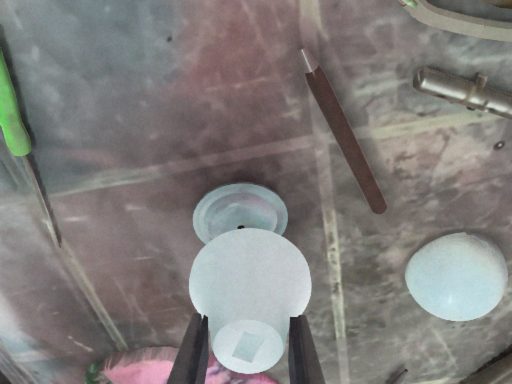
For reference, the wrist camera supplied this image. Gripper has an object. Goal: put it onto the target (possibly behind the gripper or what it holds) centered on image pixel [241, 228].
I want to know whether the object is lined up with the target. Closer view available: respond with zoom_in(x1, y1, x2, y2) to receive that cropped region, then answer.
zoom_in(90, 60, 400, 370)
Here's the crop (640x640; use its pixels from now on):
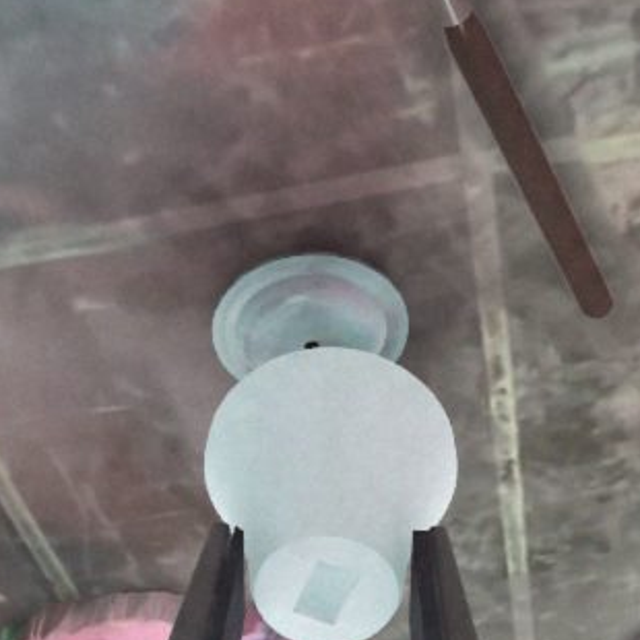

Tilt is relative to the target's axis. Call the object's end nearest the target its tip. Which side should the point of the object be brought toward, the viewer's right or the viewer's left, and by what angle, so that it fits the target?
The viewer's left, 4°

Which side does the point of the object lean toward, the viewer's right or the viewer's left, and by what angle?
The viewer's right, 4°

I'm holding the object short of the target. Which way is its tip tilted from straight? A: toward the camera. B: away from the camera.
B

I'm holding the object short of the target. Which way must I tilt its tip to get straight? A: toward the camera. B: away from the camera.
A

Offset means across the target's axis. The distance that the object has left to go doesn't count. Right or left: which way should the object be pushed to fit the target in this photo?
It should be pushed to the left.

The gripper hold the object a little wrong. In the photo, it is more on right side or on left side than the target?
Right side

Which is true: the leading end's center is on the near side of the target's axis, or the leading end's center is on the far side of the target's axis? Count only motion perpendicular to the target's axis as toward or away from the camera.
far side

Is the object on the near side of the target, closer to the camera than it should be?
No

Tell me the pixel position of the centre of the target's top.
(311, 346)

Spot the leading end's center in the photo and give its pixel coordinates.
(331, 451)

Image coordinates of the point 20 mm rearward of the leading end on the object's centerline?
(329, 505)

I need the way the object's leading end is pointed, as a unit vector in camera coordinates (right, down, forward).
[0.01, -0.42, 0.91]

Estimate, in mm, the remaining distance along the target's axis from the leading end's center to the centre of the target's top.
28.5 mm

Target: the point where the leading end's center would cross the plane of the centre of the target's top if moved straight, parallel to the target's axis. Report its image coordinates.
(324, 367)
